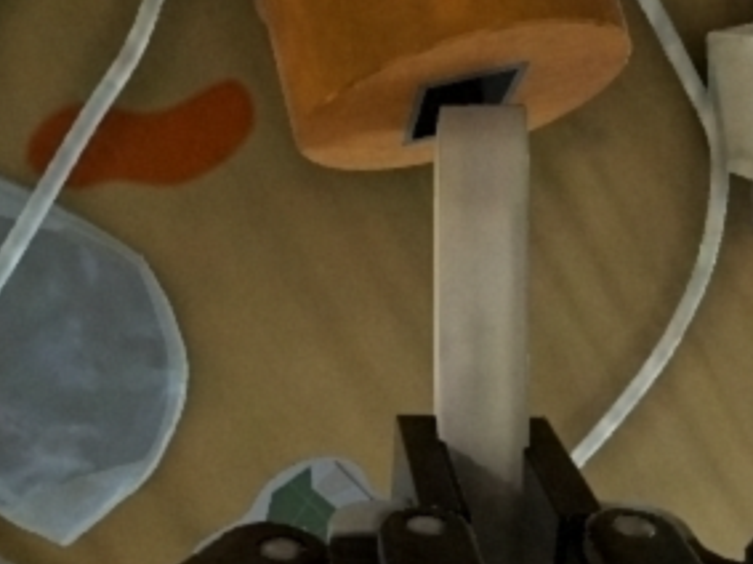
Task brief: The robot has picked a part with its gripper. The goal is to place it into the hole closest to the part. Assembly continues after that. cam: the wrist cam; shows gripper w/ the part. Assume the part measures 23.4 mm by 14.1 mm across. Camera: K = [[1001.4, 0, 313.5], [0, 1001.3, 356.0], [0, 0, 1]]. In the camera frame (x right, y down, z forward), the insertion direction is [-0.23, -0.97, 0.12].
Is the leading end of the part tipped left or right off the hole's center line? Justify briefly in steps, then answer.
Leading end at x=477, y=126
50 mm back along its center line: x=478, y=418
If it were straight, that would be at x=552, y=410
The difference has a component of 74.3 px left
At about 6.1 px/mm, that's 74.3 / 6.1 = 12.2 mm
Its rear end leans asin(12.2 / 50) = 14° that way, so its leading end points right
Final answer: right
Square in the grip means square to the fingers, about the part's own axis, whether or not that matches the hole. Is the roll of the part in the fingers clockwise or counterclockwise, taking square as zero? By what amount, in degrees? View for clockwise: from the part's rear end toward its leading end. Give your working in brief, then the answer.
Across its leading end, its midline runs from x=436, y=127 to x=519, y=126
Square in the fingers, that would run from x=437, y=125 to x=518, y=127
So it's rolled about 6° counterclockwise
Final answer: counterclockwise, 6°
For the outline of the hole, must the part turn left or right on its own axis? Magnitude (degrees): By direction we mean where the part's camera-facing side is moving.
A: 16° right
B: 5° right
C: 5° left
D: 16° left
B
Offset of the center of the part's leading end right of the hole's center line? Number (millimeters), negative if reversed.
+1.9
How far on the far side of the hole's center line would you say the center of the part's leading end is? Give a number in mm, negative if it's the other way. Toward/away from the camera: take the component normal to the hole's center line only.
-4.6
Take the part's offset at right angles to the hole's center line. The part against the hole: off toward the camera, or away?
toward the camera
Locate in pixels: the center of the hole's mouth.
x=461, y=106
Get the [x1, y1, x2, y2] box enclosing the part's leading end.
[434, 103, 528, 147]
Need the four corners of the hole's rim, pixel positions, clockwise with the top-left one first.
x=426, y=88, x=518, y=68, x=491, y=122, x=410, y=140
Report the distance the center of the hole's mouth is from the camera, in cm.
18.5 cm
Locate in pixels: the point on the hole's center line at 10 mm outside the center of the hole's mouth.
x=475, y=160
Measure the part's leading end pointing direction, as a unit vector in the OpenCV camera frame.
[0.01, -1.00, 0.08]
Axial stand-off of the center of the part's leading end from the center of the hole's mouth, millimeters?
5.8 mm
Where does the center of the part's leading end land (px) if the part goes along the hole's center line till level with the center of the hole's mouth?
x=469, y=95
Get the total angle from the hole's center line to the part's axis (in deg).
14°
